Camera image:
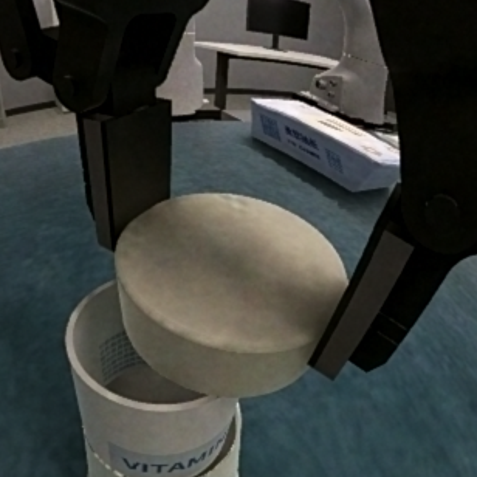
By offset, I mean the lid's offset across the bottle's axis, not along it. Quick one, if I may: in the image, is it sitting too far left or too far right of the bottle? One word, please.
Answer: right

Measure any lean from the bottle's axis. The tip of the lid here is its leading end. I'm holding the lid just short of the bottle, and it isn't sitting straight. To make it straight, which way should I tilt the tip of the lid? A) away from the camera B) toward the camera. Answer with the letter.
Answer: B

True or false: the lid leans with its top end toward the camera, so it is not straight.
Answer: True

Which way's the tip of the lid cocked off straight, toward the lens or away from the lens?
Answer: Away

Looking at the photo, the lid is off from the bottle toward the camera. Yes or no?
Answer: No

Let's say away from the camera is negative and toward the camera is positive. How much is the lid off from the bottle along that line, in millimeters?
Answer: -8 mm
